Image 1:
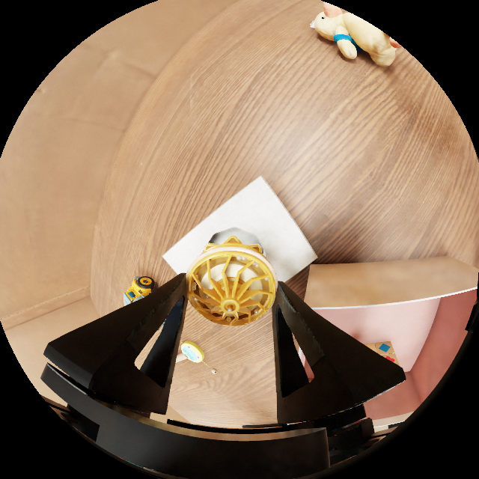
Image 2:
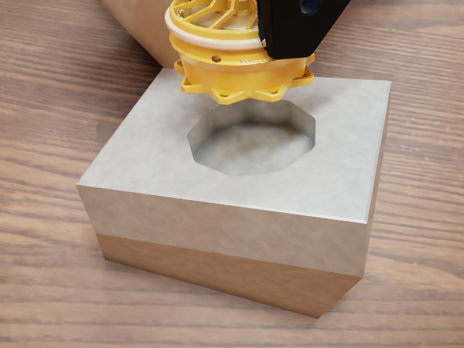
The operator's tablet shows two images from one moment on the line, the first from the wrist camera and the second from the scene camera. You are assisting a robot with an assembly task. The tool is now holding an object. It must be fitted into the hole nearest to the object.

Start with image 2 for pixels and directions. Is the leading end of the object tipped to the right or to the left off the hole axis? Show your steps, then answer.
Leading end at (245, 69)
20 mm back along its center line: (242, 16)
If it were straight, that would be at (238, 17)
The difference has a component of 3.7 px to the right
At about 3.0 px/mm, that's 3.7 / 3.0 = 1.2 mm
Its back end leans asin(1.2 / 20) = 3° that way, so its leading end points to the left
Answer: left
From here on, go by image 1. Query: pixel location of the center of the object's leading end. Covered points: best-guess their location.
(232, 272)
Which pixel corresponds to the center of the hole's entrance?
(234, 258)
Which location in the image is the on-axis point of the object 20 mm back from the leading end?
(230, 289)
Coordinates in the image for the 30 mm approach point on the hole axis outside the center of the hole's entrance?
(232, 273)
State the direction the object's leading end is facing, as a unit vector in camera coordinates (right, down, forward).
[0.01, -0.28, 0.96]
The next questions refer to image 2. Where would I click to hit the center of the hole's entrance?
(251, 133)
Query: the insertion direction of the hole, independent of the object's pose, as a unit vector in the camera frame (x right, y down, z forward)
[0.12, 0.75, 0.65]
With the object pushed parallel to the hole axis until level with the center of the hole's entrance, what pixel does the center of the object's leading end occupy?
(252, 133)
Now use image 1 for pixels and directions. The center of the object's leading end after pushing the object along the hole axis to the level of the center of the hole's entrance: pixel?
(233, 258)
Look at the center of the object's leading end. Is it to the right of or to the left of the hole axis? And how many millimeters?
0.4 mm left
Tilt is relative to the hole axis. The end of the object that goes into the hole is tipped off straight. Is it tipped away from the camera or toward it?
toward
